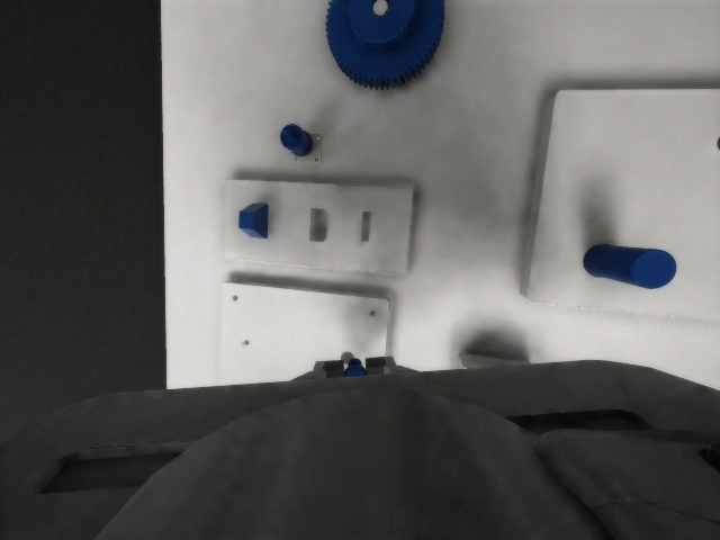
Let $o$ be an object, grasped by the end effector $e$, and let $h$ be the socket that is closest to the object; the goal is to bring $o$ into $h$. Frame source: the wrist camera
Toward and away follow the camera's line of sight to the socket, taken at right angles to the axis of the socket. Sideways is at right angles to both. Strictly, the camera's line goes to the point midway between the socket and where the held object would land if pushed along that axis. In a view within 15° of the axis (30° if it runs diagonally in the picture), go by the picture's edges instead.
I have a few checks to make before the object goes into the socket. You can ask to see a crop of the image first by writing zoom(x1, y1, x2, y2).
zoom(300, 310, 420, 430)
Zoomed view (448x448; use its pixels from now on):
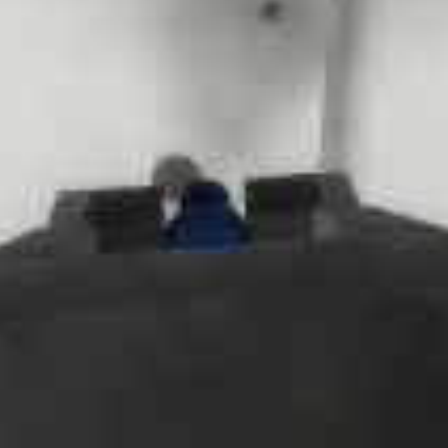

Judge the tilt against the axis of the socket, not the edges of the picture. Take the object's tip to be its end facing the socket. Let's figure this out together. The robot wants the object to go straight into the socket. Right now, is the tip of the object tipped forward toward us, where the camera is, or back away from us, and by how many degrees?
Back away from us, 12 degrees.

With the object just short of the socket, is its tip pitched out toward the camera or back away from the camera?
Back away from the camera

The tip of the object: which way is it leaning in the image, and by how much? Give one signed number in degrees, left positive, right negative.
7°

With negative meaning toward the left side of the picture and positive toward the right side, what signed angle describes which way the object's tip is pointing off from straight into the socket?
-7°

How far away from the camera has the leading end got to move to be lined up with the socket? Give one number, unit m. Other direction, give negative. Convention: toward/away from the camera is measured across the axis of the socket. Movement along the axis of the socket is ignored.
0.0032

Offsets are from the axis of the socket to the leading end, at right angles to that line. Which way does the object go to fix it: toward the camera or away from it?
Away from the camera, 3.2 mm.
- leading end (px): (205, 203)
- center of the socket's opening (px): (176, 178)
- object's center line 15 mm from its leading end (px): (206, 232)
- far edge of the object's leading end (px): (193, 226)
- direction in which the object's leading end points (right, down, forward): [-0.03, 0.01, 1.00]
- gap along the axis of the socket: 0.0091 m
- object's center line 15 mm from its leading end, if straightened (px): (184, 245)
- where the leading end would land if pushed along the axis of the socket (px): (216, 180)
